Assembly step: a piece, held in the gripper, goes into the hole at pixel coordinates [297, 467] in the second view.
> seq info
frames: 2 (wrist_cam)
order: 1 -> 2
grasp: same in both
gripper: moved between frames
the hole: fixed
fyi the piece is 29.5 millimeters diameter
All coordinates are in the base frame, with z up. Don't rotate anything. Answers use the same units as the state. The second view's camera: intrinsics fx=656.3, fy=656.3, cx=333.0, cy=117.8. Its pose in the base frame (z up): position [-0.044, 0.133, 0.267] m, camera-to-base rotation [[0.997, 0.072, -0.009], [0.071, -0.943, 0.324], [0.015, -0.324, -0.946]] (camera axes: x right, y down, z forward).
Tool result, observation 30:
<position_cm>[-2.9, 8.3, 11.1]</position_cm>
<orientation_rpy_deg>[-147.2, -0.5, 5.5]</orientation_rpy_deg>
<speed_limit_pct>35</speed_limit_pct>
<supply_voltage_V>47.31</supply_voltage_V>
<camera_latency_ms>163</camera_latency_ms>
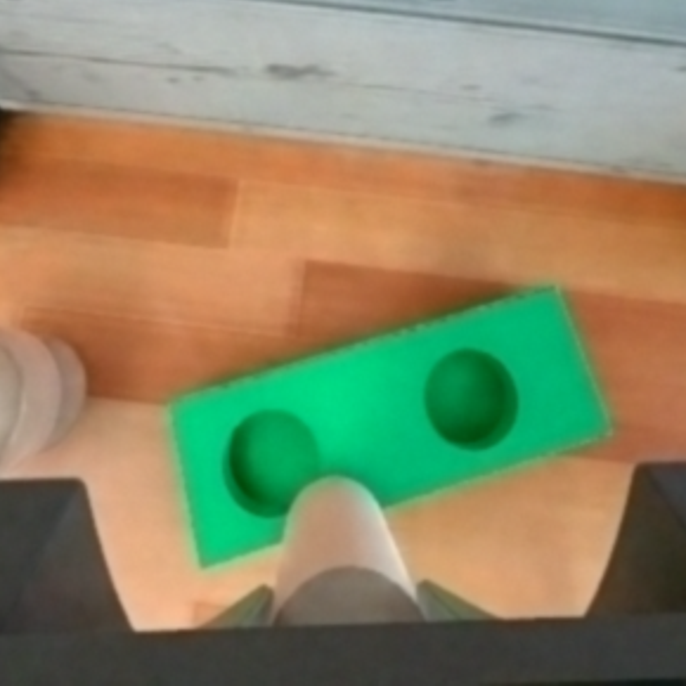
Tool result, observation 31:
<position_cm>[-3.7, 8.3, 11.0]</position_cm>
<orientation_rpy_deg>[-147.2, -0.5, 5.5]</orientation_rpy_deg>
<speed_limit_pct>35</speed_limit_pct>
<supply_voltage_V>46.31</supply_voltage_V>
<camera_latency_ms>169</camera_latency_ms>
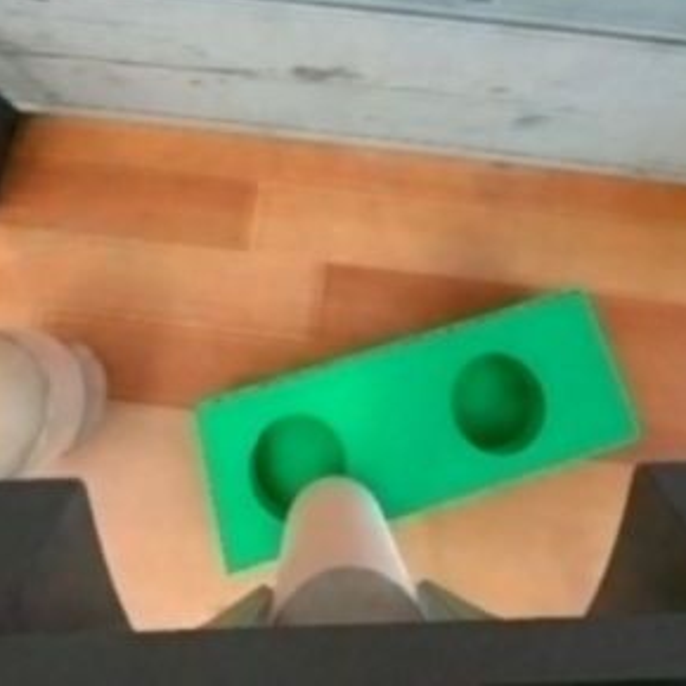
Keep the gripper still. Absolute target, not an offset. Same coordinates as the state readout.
[-3.7, 8.3, 11.0]
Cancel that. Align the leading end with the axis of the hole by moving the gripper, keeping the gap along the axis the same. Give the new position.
[-5.0, 9.9, 11.0]
